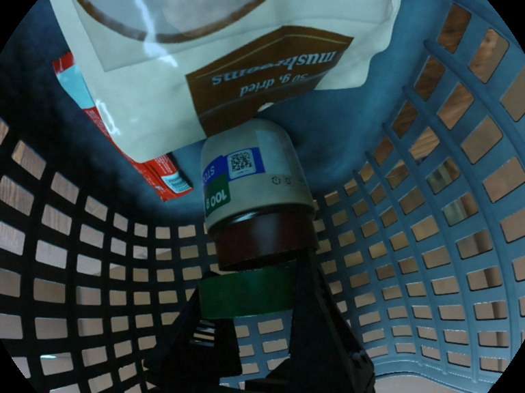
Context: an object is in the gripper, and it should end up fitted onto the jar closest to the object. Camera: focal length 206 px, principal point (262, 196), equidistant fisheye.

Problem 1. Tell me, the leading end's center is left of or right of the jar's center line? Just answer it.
Left
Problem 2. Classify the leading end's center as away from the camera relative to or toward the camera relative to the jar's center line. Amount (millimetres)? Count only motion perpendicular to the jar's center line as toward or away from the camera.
Hard to tell from this view: somewhere between 10 mm toward and 9 mm away. I'd look again from closer, or from another side.
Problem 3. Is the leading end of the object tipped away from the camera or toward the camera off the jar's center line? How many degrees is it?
6° away
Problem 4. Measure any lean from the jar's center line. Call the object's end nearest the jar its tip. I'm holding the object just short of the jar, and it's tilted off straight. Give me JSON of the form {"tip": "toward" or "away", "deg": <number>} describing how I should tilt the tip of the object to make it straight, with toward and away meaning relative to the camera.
{"tip": "toward", "deg": 6}
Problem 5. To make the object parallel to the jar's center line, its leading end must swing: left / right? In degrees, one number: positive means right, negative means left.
-4
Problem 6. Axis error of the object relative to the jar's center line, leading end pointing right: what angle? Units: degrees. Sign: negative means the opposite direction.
+4
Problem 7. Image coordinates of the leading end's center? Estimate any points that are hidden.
(255, 279)
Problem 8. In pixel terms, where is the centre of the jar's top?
(270, 261)
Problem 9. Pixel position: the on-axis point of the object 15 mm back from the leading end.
(258, 304)
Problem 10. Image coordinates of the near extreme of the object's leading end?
(250, 270)
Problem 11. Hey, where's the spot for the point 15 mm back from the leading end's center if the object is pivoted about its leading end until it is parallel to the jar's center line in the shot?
(260, 303)
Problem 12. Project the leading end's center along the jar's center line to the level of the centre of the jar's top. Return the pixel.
(252, 266)
